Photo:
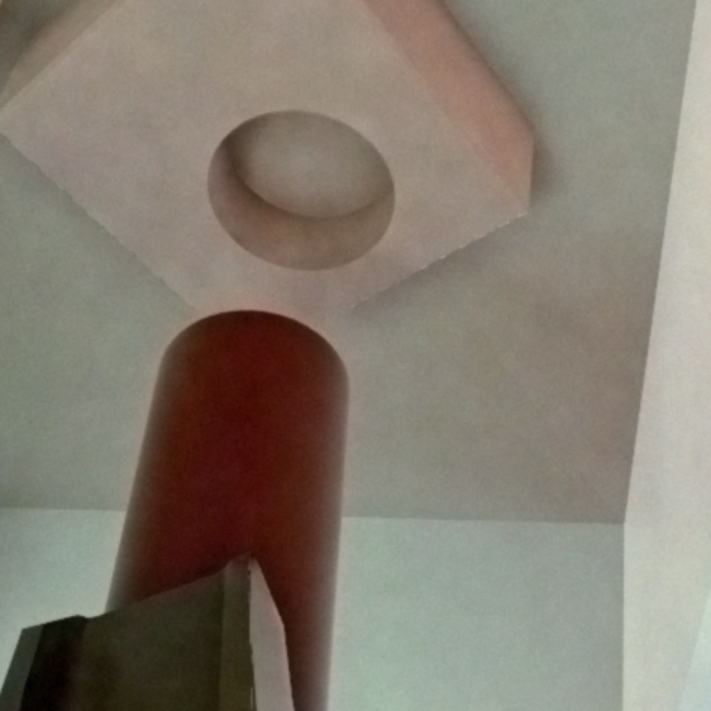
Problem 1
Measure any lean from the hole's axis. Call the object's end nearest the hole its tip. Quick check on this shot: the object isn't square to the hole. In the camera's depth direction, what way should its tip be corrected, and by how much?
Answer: Toward the camera, 5.6°
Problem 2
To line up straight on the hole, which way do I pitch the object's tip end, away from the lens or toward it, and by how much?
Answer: Toward the lens, 5.6°
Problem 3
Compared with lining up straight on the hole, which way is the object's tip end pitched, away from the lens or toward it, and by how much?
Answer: Away from the lens, 5.6°
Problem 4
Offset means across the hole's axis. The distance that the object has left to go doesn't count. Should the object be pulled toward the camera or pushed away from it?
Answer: pulled
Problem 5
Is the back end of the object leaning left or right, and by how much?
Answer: Right, 3.7°
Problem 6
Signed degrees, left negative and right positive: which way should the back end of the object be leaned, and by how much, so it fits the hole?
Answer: -3.7°
